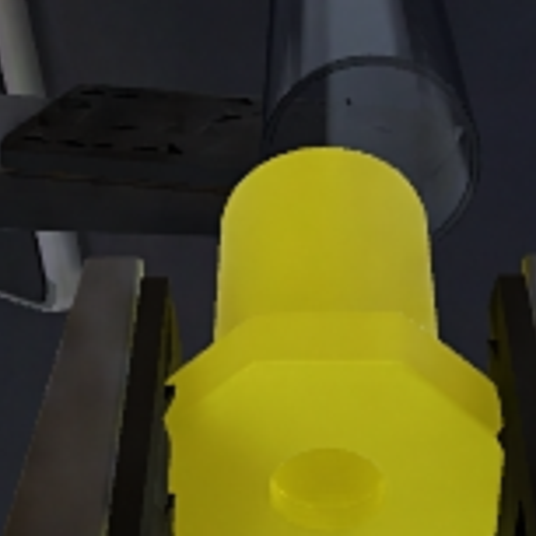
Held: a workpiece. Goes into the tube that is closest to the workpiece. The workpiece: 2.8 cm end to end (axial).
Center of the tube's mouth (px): [370, 162]
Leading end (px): [323, 226]
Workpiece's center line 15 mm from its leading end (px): [326, 356]
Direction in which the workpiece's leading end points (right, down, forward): [0.02, -0.62, 0.78]
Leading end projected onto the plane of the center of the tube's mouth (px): [322, 164]
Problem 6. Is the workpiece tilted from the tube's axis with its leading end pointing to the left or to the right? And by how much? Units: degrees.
1° right
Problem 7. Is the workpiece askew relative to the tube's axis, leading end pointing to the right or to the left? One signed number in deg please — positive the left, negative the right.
-1
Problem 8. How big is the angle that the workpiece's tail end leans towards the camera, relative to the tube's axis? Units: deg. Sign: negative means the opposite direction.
-17
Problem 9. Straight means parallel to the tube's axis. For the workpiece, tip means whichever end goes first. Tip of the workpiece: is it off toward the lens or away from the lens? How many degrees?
Toward the lens, 17°
